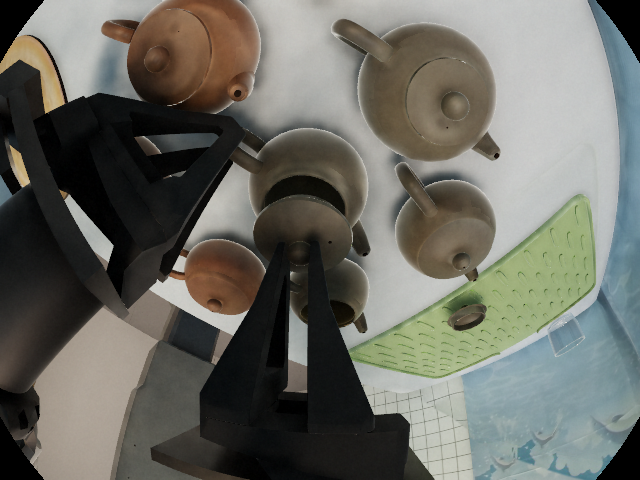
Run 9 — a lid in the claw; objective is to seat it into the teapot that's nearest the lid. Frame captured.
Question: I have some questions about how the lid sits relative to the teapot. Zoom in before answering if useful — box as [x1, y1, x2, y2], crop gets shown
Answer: [240, 140, 400, 300]
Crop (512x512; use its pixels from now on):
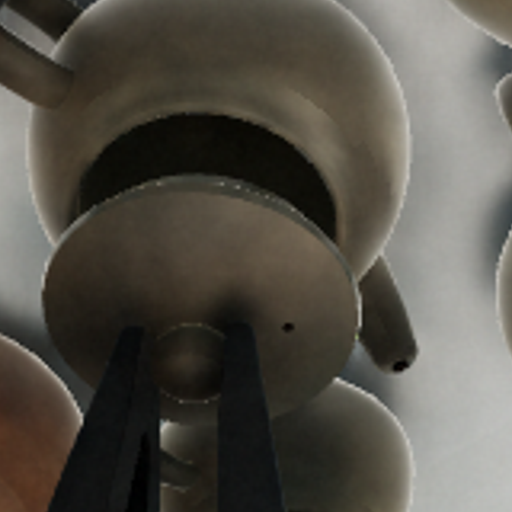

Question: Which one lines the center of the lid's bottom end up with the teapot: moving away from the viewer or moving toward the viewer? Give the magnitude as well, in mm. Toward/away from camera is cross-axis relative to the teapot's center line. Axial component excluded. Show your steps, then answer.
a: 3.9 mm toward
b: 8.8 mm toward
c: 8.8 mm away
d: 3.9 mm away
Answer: Leading end at (204, 280), teapot at (205, 230)
Gap along the axis ≈ 8.9 mm
Pushed straight in, it lands at (208, 249)
Its miss has a component of 17.9 px away from the viewer
Scale that way ≈ 4.59 px/mm
Offset = 17.9 / 4.59 = 3.9 mm
=> a

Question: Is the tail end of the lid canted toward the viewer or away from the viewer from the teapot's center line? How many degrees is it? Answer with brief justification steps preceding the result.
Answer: Leading end at (204, 280)
20 mm back along its center line: (192, 367)
If it were straight, that would be at (192, 364)
The difference has a component of 2.4 px away from the viewer
At about 4.68 px/mm, that's 2.4 / 4.68 = 0.5 mm
Its tail end leans asin(0.5 / 20) = 1° that way, so its leading end points toward the viewer
=> 1° away

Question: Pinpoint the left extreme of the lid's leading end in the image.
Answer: (77, 262)

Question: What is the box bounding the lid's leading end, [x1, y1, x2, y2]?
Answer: [78, 171, 333, 369]

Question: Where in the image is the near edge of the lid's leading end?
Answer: (220, 173)

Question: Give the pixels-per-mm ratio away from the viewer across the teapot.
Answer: 4.7

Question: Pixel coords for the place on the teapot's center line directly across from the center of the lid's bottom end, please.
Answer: (200, 261)
